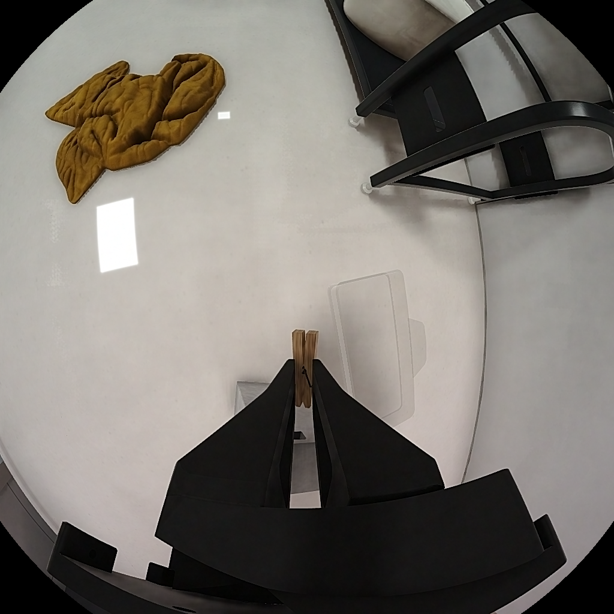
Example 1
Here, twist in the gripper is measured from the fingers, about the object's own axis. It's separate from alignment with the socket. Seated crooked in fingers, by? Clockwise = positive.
+13.4°

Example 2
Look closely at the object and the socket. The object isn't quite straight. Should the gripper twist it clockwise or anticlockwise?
anticlockwise

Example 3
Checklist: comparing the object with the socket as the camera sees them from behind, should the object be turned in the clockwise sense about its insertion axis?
No

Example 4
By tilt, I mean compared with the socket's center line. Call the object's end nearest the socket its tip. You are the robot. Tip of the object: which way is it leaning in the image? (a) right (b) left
a

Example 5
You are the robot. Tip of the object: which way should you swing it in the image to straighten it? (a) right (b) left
b

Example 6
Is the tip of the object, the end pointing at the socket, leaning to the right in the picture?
Yes

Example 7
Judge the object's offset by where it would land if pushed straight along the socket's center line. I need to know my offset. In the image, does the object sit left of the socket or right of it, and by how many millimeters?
Right of it, 1.9 mm

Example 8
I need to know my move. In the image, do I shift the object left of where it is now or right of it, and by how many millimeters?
Left of it, 1.9 mm

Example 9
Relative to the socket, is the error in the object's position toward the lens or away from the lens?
Away from the lens

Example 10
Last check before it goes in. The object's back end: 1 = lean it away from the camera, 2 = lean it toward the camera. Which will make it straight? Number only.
1
